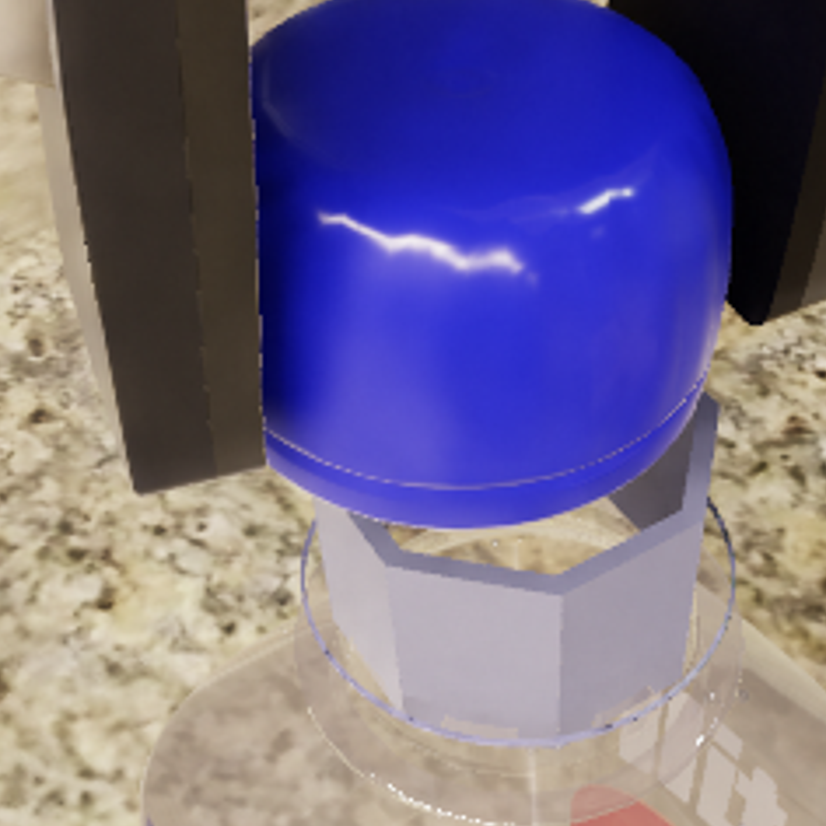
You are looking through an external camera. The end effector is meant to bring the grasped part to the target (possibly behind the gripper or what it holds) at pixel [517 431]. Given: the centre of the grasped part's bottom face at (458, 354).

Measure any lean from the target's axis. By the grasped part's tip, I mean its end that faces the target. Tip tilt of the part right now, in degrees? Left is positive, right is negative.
+2°
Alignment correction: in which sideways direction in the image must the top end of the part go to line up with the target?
Left
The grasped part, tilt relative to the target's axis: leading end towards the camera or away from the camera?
Away
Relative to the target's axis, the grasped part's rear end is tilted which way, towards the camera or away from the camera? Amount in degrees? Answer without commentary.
Towards, 2°
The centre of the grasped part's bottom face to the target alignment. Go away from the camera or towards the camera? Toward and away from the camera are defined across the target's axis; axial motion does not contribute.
Towards
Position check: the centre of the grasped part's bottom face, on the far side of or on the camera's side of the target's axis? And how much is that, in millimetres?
Far side, 3.8 mm
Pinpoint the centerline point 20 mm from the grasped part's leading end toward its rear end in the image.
(461, 83)
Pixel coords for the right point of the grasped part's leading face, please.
(700, 354)
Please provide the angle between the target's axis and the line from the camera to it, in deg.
46°
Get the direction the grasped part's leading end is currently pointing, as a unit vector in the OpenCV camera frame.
[-0.07, 0.82, 0.56]
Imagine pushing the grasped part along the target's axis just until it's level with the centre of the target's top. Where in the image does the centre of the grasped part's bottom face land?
(460, 392)
